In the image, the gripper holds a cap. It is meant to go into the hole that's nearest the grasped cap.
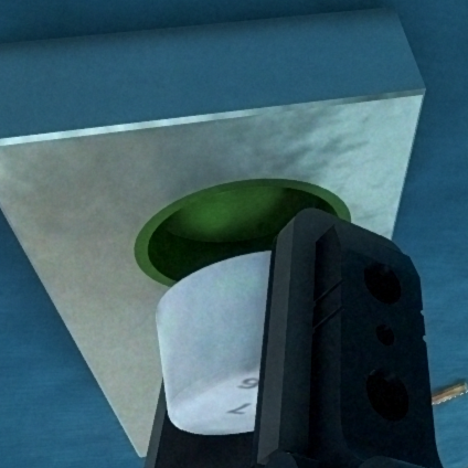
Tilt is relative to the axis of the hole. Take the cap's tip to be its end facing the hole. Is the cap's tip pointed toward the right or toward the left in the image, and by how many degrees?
Toward the left, 2°
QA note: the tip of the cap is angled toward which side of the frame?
Left
